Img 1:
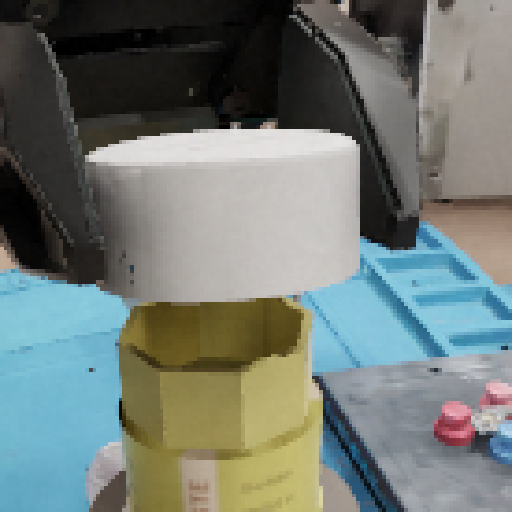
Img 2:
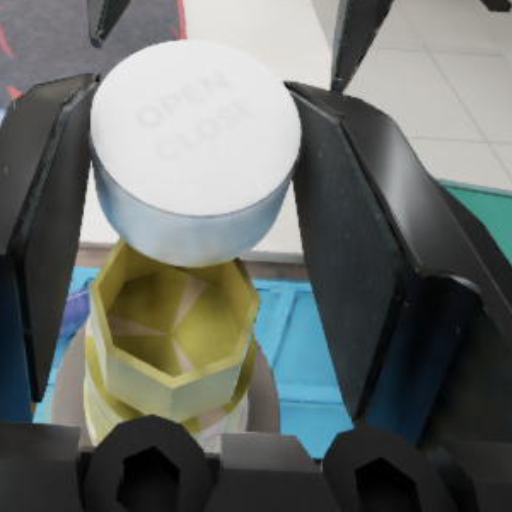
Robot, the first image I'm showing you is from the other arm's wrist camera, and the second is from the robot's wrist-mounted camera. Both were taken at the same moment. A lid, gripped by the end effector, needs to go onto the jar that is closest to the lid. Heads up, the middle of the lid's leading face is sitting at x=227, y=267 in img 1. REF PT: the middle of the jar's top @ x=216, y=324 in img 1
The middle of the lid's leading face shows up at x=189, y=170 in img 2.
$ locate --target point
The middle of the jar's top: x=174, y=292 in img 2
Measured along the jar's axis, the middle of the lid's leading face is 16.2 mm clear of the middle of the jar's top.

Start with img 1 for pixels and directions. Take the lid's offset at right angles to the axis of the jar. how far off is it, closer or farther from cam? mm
closer, 14 mm
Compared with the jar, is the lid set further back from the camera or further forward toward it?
Further forward
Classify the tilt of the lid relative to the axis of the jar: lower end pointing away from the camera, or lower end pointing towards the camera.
Towards
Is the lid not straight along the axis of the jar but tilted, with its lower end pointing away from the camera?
No
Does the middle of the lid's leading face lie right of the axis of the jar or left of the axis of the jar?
Right
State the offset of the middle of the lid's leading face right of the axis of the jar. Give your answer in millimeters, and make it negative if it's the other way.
2
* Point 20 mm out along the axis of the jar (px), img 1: x=212, y=206
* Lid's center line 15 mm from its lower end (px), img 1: x=221, y=159
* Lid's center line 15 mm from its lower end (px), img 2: x=194, y=122
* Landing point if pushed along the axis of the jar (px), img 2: x=182, y=226
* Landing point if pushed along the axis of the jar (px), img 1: x=230, y=369
